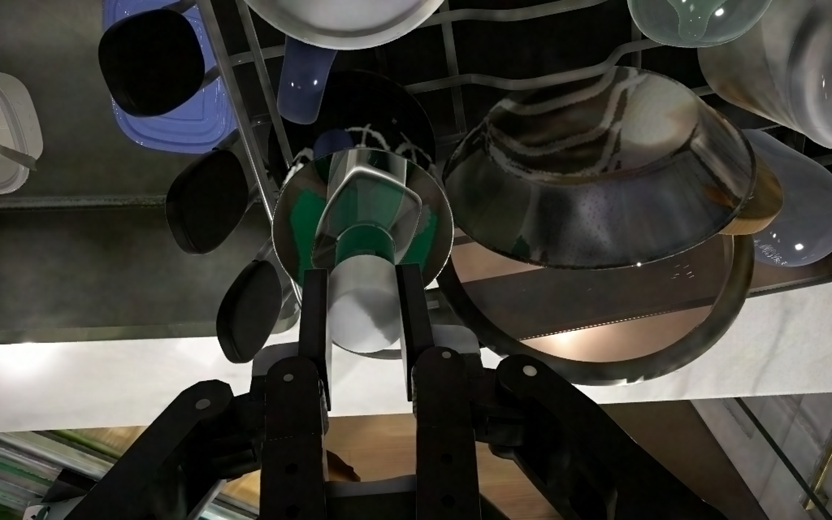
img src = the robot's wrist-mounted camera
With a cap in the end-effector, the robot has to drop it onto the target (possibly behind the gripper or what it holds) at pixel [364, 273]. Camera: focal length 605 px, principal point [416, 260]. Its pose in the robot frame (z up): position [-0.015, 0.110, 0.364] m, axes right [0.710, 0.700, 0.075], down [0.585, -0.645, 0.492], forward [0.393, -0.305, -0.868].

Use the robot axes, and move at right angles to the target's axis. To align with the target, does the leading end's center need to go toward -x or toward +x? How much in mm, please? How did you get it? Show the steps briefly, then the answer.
Move to the right ≈ -0.2 mm, along [0.74, 0.67, 0.00]
Move further from the camera ≈ 3.3 mm, along [0.67, -0.74, 0.00]
x: -0.2 × 0.74 + 3.3 × 0.67 = 2.1 mm
=> +x, 2.1 mm
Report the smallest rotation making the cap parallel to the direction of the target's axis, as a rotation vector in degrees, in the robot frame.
[-1, -1, 0]
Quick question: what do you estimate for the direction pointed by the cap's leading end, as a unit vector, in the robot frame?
[-0.02, 0.01, -1.00]
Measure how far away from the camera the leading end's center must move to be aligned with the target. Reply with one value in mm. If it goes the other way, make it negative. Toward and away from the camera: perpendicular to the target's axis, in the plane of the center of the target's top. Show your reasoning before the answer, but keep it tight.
Leading end at [365, 287], target at [364, 273]
Gap along the axis ≈ 13.7 mm
Pushed straight on, it lands at [365, 265]
Its miss has a component of 8.5 px nearer to the camera
Scale that way ≈ 2.62 px/mm
Offset = 8.5 / 2.62 = 3.2 mm
=> 3.2
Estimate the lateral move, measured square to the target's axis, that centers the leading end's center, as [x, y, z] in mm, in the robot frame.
[2.1, -2.5, 0.0]
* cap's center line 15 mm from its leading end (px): [365, 315]
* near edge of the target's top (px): [364, 246]
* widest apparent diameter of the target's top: 61 px
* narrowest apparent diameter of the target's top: 52 px
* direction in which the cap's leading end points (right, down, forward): [-0.08, -0.51, 0.86]
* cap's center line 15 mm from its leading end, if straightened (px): [365, 314]
